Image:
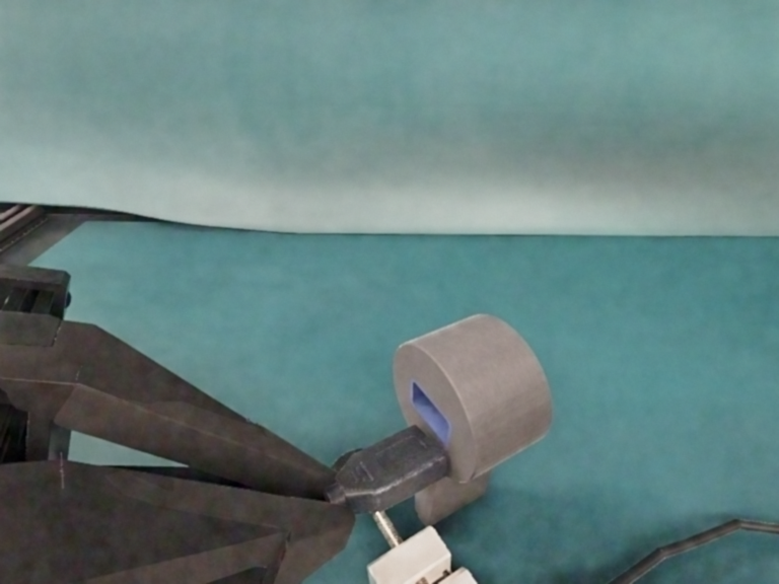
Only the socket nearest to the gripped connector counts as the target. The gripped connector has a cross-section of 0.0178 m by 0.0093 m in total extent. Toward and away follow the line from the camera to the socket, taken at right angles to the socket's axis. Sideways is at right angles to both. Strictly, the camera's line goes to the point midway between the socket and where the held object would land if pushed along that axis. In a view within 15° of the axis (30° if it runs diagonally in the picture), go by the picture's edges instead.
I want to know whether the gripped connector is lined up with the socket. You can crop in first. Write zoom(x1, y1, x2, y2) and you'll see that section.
zoom(330, 350, 530, 550)
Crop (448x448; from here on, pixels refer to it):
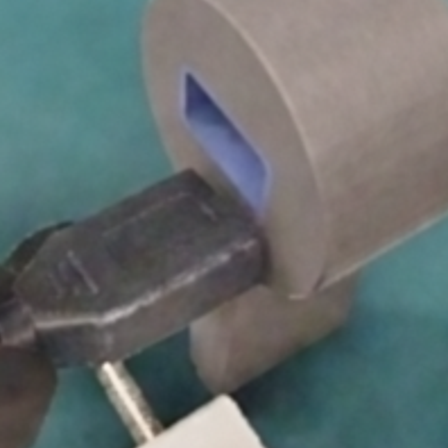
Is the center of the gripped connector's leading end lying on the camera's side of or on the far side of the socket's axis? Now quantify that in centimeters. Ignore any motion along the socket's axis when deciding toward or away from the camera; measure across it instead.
Far side, 0.6 cm
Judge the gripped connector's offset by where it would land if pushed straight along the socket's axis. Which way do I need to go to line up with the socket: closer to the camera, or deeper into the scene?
Closer to the camera.
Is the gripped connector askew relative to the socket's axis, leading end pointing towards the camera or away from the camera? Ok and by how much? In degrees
Towards, 1°
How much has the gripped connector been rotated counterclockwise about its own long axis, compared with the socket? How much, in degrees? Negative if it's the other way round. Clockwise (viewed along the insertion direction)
+13
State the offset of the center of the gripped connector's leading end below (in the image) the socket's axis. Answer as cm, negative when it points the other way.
+1.0
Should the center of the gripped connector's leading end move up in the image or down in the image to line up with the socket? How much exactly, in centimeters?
Up, 1.0 cm
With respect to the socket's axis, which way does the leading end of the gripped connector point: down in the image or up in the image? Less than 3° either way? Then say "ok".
ok
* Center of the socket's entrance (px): (222,139)
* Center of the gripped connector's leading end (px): (227,222)
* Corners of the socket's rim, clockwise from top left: (186,67), (267,164), (260,215), (183,118)
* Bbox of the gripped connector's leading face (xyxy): [191, 161, 266, 287]
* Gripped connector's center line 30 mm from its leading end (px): (30,325)
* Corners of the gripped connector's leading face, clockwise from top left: (191,161), (262,235), (266,287), (197,210)
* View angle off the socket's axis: 67°
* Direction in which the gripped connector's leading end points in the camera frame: [0.87, -0.30, 0.40]
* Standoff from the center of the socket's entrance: 0.2 cm
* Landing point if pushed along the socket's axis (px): (240,215)
